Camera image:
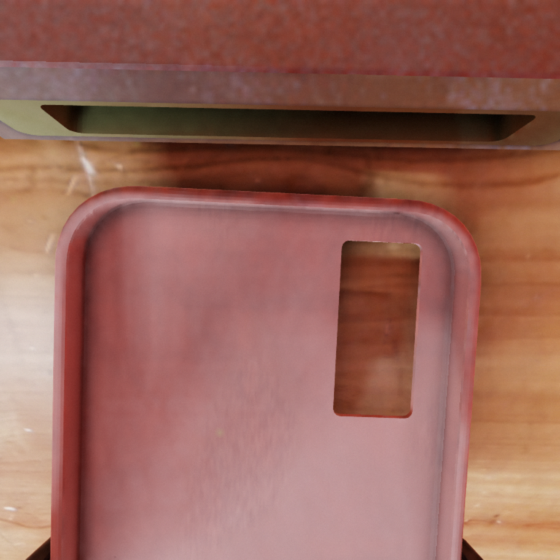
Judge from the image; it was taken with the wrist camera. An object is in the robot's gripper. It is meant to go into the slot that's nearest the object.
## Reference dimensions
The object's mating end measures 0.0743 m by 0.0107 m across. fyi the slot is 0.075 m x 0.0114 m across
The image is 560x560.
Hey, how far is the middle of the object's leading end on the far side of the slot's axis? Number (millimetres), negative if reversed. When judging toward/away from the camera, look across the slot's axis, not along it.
9.6
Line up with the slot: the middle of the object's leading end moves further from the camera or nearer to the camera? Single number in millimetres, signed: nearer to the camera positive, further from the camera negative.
9.6
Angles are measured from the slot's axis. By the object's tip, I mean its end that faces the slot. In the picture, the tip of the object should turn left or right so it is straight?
left
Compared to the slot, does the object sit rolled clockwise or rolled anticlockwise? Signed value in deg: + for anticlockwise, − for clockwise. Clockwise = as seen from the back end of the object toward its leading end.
-1.2
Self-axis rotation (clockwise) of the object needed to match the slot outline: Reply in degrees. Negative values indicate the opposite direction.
-1.2
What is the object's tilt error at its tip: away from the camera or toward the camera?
The tip is off by 5.2° toward the camera.
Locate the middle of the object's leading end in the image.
[274, 195]
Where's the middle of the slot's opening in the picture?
[288, 124]
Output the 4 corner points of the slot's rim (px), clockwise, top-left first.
[36, 104], [540, 115], [500, 142], [72, 133]
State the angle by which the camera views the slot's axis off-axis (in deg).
68.2
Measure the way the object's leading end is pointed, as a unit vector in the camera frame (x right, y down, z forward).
[0.05, -1.00, -0.06]
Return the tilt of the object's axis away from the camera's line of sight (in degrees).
82.2
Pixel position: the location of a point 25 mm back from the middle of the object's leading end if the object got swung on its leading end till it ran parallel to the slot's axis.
[272, 332]
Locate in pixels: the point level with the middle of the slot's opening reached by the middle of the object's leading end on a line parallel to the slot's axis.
[275, 145]
